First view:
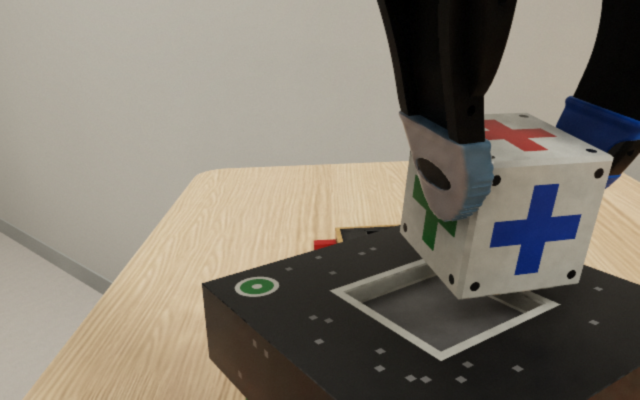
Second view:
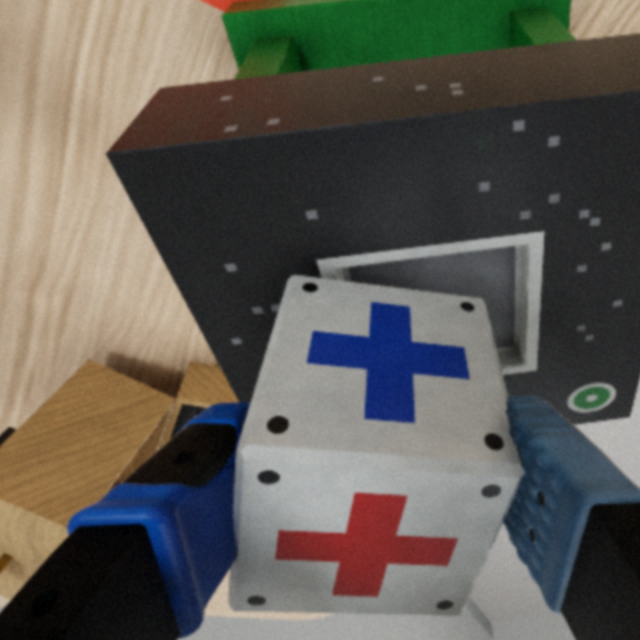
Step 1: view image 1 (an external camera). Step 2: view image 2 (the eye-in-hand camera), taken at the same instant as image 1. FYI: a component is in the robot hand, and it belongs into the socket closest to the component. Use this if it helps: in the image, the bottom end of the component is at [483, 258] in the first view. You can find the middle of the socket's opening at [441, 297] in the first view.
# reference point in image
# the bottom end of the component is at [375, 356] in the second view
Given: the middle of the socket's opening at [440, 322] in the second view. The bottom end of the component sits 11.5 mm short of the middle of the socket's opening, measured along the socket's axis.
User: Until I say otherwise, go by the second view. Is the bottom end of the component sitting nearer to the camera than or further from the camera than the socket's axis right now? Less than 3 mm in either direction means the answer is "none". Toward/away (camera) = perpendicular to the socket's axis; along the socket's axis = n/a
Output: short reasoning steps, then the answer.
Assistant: The second view: leading end at [375, 356], socket at [440, 322]
The first view: leading end at [483, 258], socket at [441, 297]
Let g be the gap along the axis, d the offset away from the second view's camera, and s the offset to the right in the second view
s ≈ -18.2 mm
In the second view it looks 6.5 mm out along the axis: 0.76 g + 0.65 d + 0.05 s = 6.5
In the first view it looks 14.9 mm across the axis (right is positive): -0.67 d - 0.74 s = 14.9
Solving: g = 11.6 mm, d = -2.1 mm
Answer: none
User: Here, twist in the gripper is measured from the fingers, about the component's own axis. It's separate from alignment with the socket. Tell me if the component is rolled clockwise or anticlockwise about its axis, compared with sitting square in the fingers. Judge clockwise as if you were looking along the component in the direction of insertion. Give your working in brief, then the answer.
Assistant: Across its leading end, its midline runs from [281, 346] to [463, 365]
Square in the fingers, that would run from [282, 357] to [465, 355]
So it's rolled about 9° clockwise
Answer: clockwise
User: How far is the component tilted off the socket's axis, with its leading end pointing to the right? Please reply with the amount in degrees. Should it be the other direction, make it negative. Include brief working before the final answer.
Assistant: Leading end at [375, 356]
30 mm back along its center line: [371, 459]
If it were straight, that would be at [375, 470]
The difference has a component of 2.8 px to the left
At about 4.72 px/mm, that's 2.8 / 4.72 = 0.6 mm
Its rear end leans asin(0.6 / 30) = 1° that way, so its leading end points to the right
Answer: +1
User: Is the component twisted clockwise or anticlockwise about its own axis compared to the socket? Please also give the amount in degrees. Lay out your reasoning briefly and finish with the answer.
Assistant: Across its leading end, its midline runs from [281, 346] to [463, 365]
Matched to the socket, that would run from [284, 367] to [465, 345]
So it's rolled about 17° clockwise
Answer: clockwise, 17°
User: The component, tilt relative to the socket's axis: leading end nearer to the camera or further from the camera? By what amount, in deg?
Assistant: further, 8°
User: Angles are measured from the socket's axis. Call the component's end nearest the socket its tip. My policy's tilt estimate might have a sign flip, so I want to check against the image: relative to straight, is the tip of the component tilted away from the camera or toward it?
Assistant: The tip is tilted away from the camera.
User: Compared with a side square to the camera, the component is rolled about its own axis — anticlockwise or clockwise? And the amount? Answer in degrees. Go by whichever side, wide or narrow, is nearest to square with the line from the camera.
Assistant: clockwise, 7°
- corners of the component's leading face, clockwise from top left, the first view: [397, 233], [504, 223], [581, 286], [457, 302]
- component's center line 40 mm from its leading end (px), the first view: [503, 156]
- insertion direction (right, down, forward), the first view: [0.03, 0.95, 0.31]
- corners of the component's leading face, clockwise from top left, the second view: [289, 270], [485, 295], [444, 425], [275, 412]
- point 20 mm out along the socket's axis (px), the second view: [448, 382]
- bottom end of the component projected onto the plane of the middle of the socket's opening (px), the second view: [375, 322]
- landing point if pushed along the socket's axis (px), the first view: [481, 286]
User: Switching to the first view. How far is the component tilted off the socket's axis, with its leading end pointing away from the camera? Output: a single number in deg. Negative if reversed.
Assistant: +5
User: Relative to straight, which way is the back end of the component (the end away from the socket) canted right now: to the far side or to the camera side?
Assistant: Camera side
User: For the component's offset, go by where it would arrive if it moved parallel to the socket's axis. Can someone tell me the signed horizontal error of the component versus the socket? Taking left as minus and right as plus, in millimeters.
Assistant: +14.5 mm
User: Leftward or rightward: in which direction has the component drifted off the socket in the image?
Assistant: Rightward
